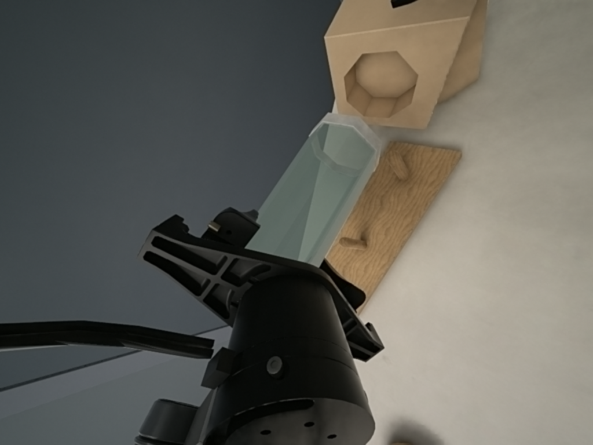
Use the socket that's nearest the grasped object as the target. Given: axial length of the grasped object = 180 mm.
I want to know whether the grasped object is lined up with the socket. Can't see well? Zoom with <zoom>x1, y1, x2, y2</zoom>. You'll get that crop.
<zoom>130, 0, 490, 360</zoom>
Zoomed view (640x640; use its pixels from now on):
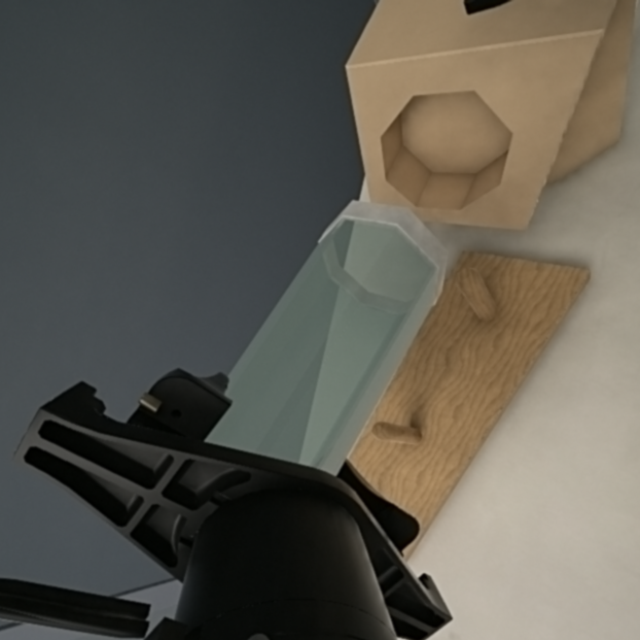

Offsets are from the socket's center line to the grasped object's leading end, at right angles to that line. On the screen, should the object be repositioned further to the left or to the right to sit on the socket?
It should be repositioned further to the right.

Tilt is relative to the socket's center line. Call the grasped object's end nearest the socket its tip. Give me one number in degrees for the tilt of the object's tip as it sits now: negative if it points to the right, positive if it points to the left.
-6.0°

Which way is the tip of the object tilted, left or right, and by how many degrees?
Right, 6.0 degrees

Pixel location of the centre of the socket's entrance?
x=439, y=160

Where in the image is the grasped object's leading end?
x=383, y=259

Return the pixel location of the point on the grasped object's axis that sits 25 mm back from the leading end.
x=365, y=288

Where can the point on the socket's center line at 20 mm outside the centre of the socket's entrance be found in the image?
x=428, y=185

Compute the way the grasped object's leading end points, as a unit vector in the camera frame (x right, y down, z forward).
[0.52, -0.83, 0.18]

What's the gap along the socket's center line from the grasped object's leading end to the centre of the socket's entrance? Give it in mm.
80.6 mm

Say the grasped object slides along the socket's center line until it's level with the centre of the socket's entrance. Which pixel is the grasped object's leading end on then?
x=431, y=157
